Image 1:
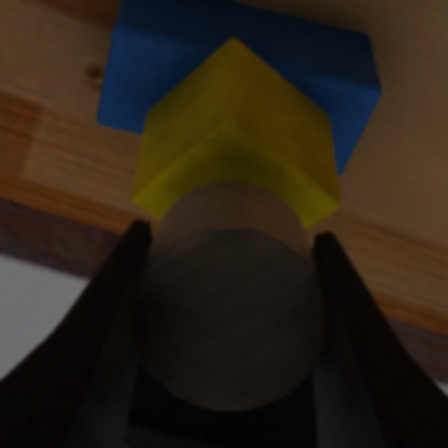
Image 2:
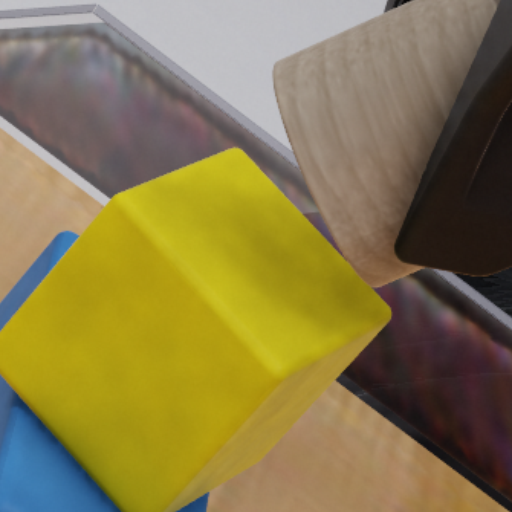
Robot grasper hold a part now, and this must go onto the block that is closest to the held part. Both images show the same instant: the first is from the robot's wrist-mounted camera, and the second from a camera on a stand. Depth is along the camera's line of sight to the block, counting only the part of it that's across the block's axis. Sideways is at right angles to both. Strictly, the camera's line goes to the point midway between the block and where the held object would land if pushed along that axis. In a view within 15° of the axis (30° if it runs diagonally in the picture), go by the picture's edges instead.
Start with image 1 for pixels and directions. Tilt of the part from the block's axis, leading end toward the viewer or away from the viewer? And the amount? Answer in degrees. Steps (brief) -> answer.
If it were straight, the part would be seen about 49° from end-on
It's seen about 20° from end-on
Its back end leans 49 - 20 = 29° toward the viewer, so its leading end points away from the viewer
Answer: Away, 29 degrees

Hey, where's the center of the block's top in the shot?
(235, 205)

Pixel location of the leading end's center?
(230, 256)

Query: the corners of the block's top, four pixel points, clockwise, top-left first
(127, 202), (229, 120), (344, 208), (240, 276)

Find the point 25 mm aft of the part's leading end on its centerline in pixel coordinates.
(229, 311)

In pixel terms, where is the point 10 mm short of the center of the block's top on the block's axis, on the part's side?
(234, 241)

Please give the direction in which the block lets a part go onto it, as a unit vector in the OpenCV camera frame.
[0.03, -0.63, 0.77]

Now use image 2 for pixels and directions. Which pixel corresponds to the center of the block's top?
(260, 252)

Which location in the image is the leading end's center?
(325, 174)

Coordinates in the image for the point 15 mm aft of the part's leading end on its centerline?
(435, 126)

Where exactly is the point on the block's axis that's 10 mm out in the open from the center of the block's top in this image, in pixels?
(307, 199)

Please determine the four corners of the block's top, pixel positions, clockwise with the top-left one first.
(113, 190), (239, 140), (400, 312), (284, 376)

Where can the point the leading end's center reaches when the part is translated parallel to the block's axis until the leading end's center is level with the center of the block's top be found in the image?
(260, 248)

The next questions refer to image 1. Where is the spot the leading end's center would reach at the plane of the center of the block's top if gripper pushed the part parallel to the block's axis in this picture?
(232, 205)

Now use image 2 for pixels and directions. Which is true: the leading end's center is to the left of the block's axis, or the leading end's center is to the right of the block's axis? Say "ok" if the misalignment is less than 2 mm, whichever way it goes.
ok

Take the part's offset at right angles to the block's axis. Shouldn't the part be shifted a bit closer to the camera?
Yes

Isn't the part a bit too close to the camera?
No

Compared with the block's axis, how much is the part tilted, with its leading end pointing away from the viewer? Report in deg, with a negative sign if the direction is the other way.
-16
